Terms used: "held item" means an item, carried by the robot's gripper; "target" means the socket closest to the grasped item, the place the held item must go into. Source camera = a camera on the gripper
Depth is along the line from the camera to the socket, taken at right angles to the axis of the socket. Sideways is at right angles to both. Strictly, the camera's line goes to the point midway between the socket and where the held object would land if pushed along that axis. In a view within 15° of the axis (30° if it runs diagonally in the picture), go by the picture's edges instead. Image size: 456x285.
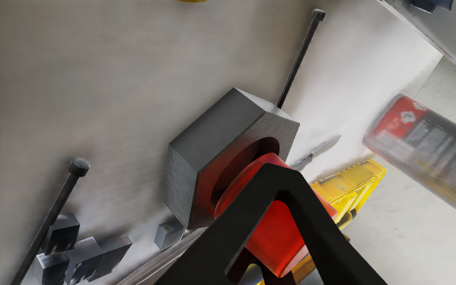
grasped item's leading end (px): (246, 187)
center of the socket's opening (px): (246, 175)
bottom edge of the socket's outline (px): (215, 209)
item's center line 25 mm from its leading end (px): (293, 230)
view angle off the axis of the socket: 66°
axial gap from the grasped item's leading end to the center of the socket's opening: 1.9 mm
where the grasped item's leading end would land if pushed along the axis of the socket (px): (243, 184)

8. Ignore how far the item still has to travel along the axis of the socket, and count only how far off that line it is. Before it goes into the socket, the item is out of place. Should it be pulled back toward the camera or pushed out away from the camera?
Pulled back

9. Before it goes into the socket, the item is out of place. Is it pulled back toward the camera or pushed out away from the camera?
Pushed out

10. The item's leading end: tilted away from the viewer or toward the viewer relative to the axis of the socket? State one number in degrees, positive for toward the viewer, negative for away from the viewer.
5

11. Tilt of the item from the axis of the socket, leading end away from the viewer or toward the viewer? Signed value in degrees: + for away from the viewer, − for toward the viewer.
-5

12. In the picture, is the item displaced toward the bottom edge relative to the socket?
Yes
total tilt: 5°
